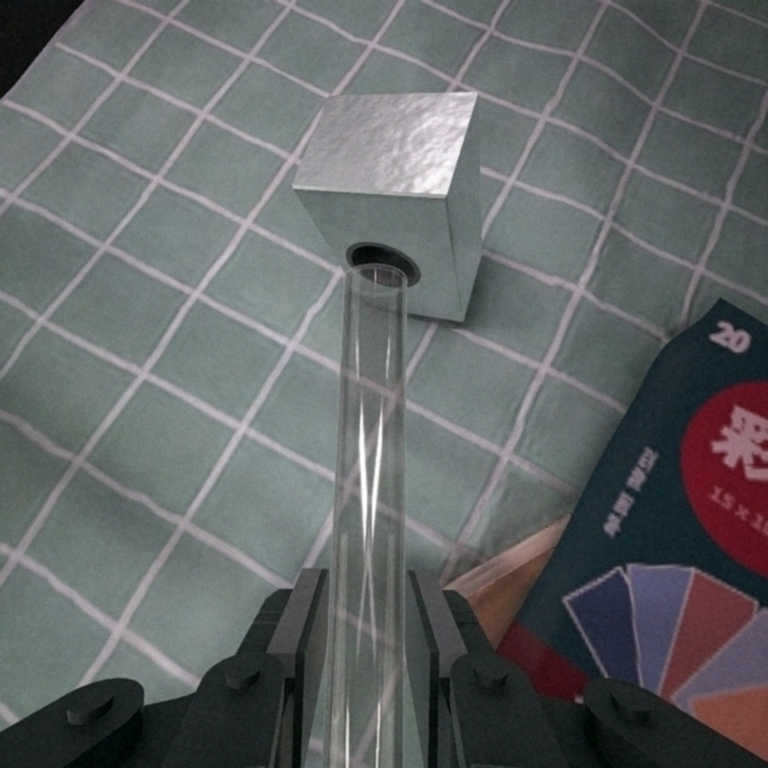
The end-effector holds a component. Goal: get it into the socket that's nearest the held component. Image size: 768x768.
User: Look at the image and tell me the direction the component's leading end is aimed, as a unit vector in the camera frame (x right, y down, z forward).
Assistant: [0.02, -0.97, 0.22]
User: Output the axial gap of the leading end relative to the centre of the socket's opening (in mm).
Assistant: 11.8 mm
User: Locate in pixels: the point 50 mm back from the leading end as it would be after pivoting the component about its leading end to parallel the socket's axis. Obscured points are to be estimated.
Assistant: (321, 437)
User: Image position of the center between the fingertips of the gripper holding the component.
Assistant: (366, 620)
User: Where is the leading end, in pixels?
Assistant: (375, 279)
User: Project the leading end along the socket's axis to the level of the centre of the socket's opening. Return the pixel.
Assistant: (386, 246)
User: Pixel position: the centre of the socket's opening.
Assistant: (383, 266)
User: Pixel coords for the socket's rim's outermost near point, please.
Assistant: (388, 249)
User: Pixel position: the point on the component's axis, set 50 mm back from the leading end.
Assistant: (371, 445)
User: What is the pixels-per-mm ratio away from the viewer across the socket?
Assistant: 1.4
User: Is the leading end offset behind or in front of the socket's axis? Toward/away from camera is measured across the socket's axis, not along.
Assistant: In front
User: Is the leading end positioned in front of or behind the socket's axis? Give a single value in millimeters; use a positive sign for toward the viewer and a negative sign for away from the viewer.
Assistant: 12.8
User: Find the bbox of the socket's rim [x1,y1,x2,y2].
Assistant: [351, 246, 415, 284]
